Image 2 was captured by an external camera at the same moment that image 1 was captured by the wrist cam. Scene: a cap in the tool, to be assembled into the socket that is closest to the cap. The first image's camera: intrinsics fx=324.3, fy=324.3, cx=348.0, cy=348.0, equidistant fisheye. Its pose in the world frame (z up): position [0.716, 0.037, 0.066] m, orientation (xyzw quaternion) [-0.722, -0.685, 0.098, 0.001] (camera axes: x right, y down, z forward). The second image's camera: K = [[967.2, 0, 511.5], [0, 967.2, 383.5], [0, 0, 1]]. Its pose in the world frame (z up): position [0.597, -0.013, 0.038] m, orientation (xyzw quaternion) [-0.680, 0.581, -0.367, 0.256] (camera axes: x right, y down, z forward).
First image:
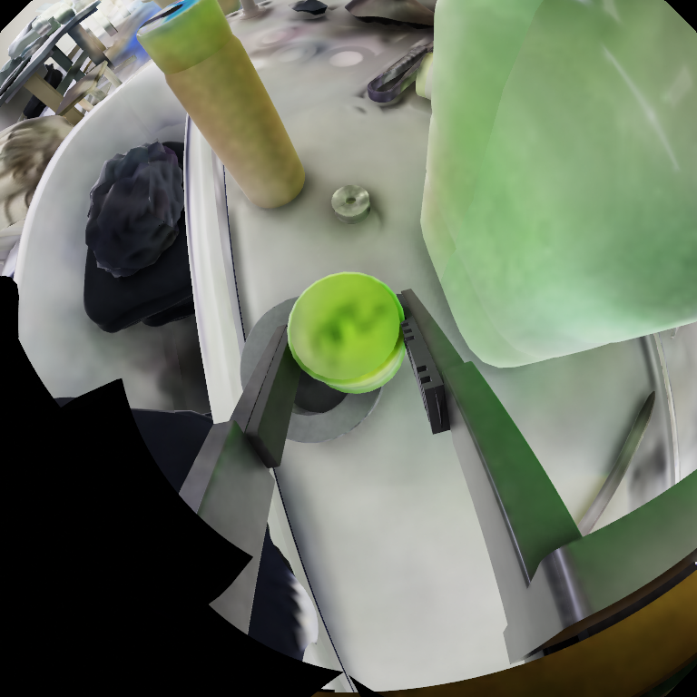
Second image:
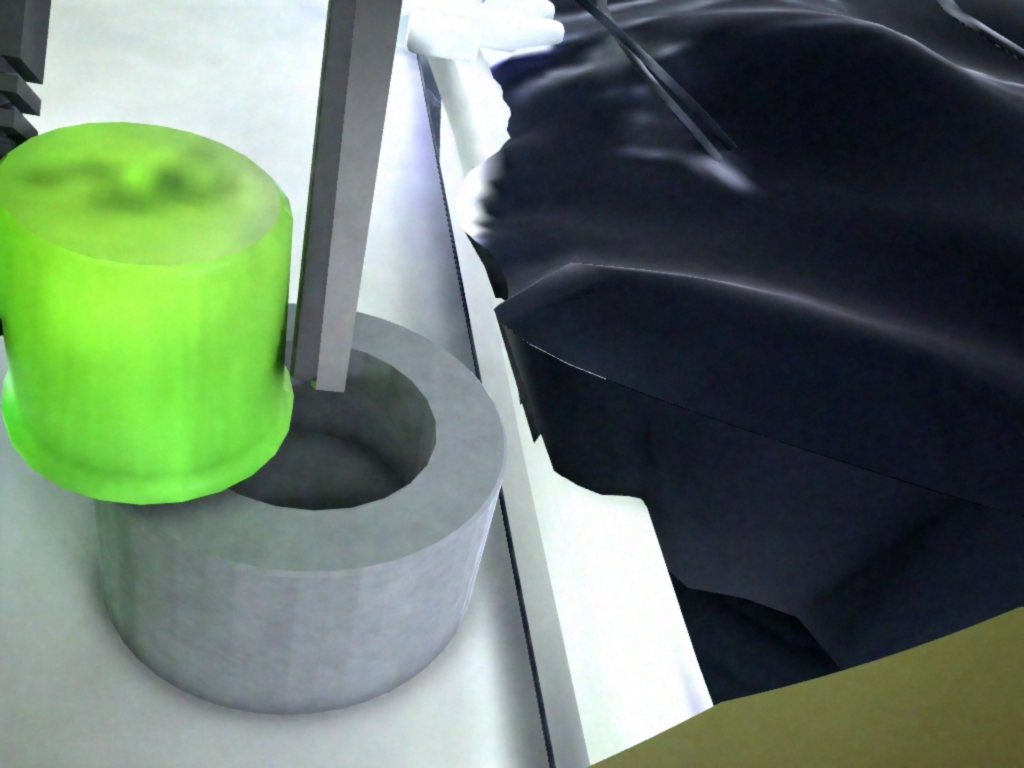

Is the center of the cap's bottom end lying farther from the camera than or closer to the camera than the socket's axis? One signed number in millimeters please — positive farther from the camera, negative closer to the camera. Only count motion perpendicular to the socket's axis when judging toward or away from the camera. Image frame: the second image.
-2

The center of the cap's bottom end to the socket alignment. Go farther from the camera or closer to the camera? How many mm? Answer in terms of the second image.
farther, 2 mm

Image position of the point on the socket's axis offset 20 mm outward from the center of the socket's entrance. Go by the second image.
(320, 304)

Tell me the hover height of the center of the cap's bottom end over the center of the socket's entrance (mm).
3 mm

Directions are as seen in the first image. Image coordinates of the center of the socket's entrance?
(307, 367)

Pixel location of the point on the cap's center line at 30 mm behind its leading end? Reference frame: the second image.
(157, 220)

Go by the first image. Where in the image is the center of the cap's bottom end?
(356, 344)

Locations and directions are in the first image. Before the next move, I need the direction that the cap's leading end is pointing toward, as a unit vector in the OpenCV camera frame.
[0.19, 0.19, 0.96]

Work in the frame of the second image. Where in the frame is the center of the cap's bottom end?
(154, 404)

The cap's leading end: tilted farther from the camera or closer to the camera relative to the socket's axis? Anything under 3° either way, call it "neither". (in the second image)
farther

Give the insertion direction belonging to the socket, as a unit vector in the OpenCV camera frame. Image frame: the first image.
[0.14, 0.14, 0.98]

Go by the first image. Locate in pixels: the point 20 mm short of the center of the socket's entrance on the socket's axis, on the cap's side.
(291, 362)

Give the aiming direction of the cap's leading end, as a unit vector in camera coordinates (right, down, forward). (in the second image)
[-0.25, 0.73, 0.64]

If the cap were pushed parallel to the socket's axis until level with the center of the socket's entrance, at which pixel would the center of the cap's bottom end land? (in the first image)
(357, 345)

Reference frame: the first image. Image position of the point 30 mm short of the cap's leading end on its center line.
(338, 323)

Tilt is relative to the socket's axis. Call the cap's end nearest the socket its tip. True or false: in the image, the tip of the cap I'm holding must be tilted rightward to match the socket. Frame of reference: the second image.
True

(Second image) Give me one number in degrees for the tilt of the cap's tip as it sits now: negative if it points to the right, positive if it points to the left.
+2°

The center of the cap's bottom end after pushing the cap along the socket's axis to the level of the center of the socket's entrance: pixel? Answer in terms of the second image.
(154, 423)

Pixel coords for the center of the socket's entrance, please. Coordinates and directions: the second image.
(309, 417)

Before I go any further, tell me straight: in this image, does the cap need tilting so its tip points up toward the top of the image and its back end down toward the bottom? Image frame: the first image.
Yes
